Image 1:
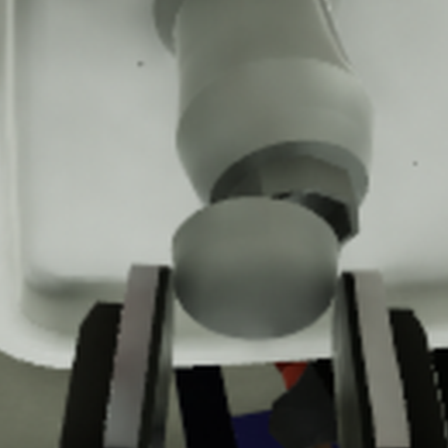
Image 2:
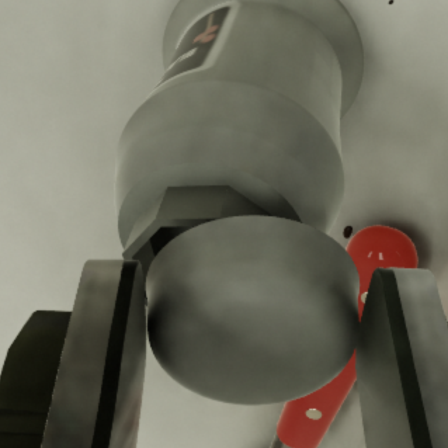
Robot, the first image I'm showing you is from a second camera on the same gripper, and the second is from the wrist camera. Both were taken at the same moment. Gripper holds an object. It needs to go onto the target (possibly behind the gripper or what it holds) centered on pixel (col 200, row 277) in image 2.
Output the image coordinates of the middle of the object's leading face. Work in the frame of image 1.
x=255, y=255
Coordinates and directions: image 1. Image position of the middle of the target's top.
x=297, y=230
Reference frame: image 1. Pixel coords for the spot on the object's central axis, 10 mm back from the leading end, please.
x=254, y=300
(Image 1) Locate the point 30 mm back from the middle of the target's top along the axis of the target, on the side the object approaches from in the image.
x=332, y=378
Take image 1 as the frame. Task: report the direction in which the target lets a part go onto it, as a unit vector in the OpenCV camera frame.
[-0.19, -0.65, 0.73]
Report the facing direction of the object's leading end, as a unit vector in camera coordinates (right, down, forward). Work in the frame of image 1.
[-0.04, -0.60, 0.80]
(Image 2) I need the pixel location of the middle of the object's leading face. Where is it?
x=252, y=291
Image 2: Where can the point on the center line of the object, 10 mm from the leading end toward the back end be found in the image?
x=253, y=353
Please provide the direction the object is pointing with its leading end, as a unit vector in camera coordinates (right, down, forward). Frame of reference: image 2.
[0.00, -0.60, 0.80]
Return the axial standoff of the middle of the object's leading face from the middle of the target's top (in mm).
3
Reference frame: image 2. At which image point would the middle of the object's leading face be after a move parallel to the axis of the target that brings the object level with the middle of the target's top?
x=255, y=275
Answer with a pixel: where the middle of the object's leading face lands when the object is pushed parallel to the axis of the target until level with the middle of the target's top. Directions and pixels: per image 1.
x=252, y=241
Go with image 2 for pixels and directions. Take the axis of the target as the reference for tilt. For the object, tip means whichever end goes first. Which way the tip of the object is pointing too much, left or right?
It points too much to the left.
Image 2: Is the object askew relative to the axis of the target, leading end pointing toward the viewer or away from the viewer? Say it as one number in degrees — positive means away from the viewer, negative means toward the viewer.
-3
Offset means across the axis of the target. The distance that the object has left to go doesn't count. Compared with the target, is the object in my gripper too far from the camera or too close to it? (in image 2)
It's too close to the camera.
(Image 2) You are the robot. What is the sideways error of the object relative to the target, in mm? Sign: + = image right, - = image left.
+8 mm
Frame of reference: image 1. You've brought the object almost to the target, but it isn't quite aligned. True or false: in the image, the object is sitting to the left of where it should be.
True
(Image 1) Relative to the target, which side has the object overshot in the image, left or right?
Left
